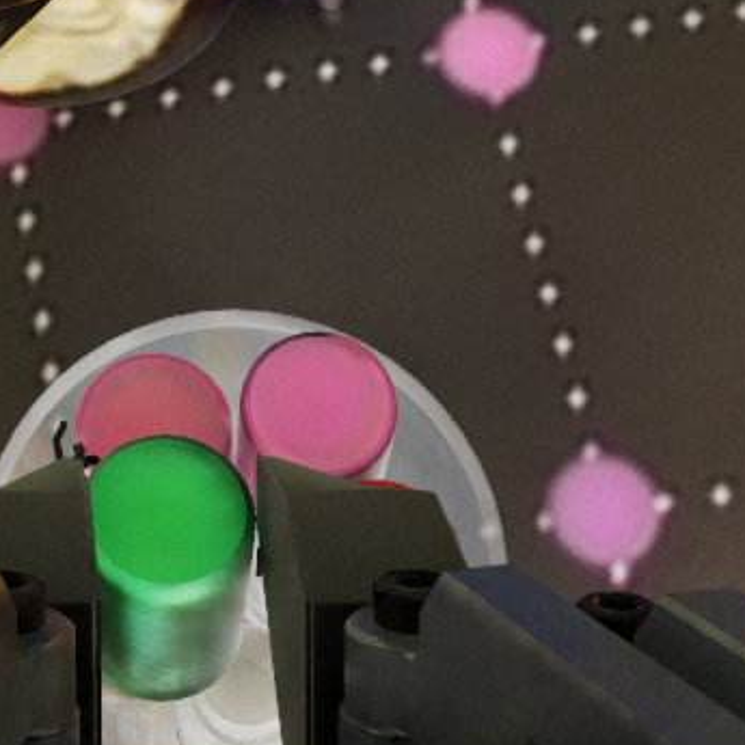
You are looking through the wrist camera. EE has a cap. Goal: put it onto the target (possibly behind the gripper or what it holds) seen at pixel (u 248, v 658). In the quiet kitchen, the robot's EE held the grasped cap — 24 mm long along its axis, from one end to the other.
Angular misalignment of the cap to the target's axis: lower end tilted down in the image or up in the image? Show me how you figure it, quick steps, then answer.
Lower end at (159, 620)
20 mm back along its center line: (165, 527)
If it were straight, that would be at (154, 568)
The difference has a component of 42.2 px up in the image
At about 10.93 px/mm, that's 42.2 / 10.93 = 3.9 mm
Its upper end leans asin(3.9 / 20) = 11° that way, so its lower end points down in the image
Final answer: down
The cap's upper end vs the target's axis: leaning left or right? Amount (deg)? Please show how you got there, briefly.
Lower end at (159, 620)
20 mm back along its center line: (165, 527)
If it were straight, that would be at (154, 568)
The difference has a component of 12.3 px right
At about 10.99 px/mm, that's 12.3 / 10.99 = 1.1 mm
Its upper end leans asin(1.1 / 20) = 3° that way, so its lower end points left
Final answer: right, 3°
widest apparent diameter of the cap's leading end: 168 px
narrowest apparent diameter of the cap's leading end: 156 px
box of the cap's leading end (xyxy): [76, 544, 242, 700]
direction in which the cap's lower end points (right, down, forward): [0.03, 0.64, 0.77]
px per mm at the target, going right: 9.7
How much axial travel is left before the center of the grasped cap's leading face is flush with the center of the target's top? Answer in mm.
Unclear when looking along the axis: about 9 to 37 mm. A side view would help.
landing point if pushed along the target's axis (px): (162, 659)
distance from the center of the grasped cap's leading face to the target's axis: 8.9 mm
